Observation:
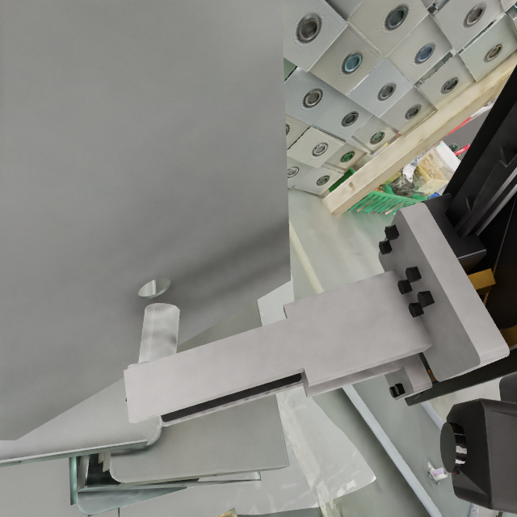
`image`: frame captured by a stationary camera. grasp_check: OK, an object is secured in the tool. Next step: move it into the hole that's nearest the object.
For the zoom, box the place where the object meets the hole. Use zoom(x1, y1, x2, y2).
zoom(120, 260, 250, 390)
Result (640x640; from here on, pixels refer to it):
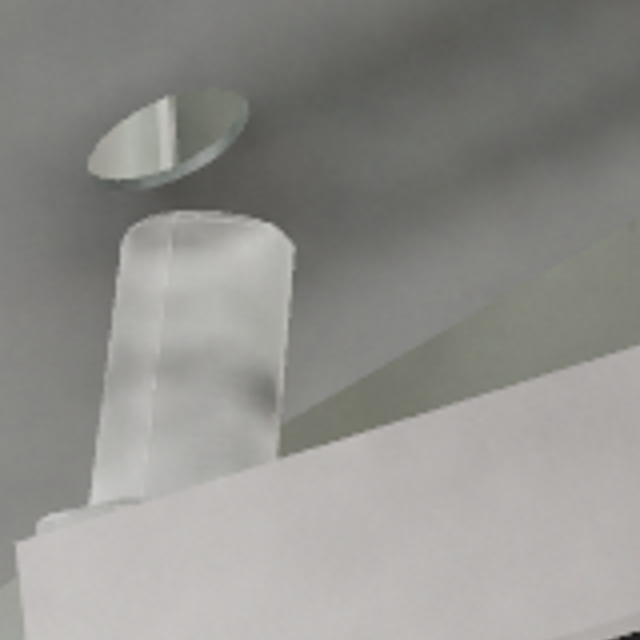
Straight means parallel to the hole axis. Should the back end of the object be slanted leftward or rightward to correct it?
It should be slanted rightward.
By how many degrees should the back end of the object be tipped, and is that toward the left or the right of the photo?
29°, toward the right.
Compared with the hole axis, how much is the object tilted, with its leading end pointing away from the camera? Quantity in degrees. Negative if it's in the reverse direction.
-4
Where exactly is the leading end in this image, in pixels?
(210, 235)
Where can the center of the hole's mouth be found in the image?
(169, 139)
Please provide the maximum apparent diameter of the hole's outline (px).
174 px
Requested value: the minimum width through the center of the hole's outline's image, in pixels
78 px
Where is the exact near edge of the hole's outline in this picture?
(151, 102)
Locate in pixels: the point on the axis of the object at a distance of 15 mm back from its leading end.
(186, 464)
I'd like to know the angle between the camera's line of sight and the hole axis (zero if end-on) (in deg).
62°
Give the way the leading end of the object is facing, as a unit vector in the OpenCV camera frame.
[-0.01, -0.90, 0.44]
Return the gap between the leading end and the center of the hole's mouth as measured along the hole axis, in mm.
8 mm
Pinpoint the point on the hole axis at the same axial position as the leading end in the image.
(215, 234)
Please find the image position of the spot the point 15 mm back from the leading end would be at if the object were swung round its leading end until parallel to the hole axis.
(305, 429)
